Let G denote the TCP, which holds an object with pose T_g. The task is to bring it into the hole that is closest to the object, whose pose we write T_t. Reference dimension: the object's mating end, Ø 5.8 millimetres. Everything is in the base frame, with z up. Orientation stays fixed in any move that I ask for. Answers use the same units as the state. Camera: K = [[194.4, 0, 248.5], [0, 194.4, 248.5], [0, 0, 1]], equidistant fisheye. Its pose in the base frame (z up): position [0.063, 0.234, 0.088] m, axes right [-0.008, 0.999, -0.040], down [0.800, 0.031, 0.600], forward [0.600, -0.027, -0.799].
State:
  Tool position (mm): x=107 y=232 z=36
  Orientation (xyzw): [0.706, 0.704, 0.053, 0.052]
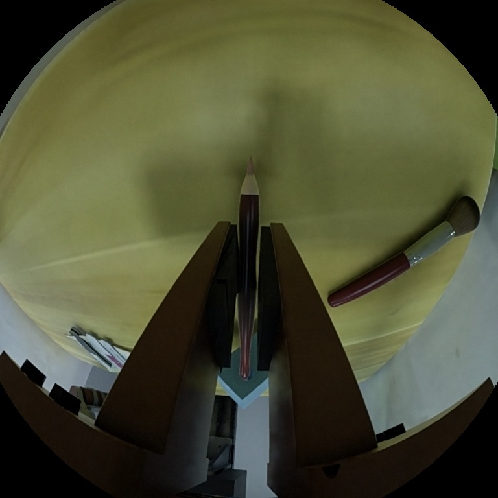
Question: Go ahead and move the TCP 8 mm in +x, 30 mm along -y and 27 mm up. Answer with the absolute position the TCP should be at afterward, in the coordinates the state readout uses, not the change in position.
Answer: x=115 y=202 z=63

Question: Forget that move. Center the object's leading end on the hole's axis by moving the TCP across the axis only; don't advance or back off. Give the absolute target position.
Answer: x=107 y=233 z=27
